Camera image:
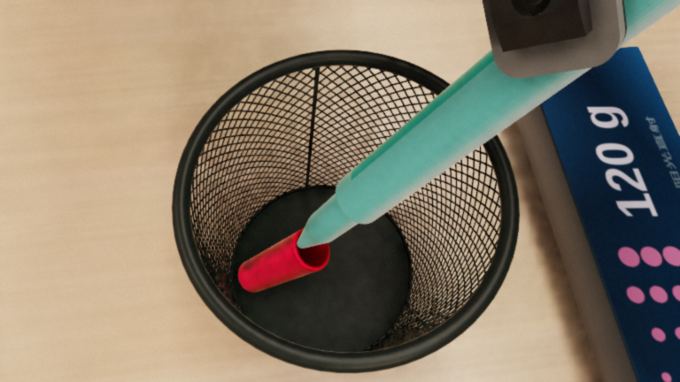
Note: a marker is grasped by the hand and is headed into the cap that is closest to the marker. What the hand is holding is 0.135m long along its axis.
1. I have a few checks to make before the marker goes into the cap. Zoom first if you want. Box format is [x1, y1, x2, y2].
[190, 180, 330, 320]
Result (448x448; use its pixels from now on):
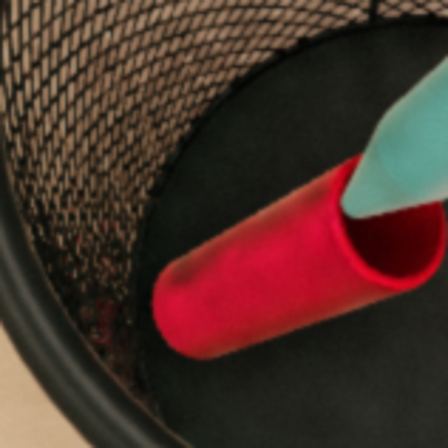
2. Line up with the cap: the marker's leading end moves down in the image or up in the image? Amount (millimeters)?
down, 3.1 mm
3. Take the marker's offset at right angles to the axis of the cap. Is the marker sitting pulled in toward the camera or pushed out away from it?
Pulled in toward the camera, 7.4 mm.
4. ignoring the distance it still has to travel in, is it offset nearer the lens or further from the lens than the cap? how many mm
nearer the lens, 7.4 mm
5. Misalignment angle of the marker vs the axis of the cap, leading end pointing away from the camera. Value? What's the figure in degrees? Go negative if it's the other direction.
2
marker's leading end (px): x=352, y=206
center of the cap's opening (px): x=392, y=218
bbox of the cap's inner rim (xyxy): [341, 160, 440, 278]
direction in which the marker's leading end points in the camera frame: [-0.54, 0.45, 0.71]
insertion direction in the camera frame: [-0.63, 0.35, 0.70]
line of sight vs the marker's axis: 38 deg
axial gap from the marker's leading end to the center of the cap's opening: 3.5 mm
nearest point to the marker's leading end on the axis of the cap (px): x=410, y=210
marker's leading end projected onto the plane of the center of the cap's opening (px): x=334, y=215
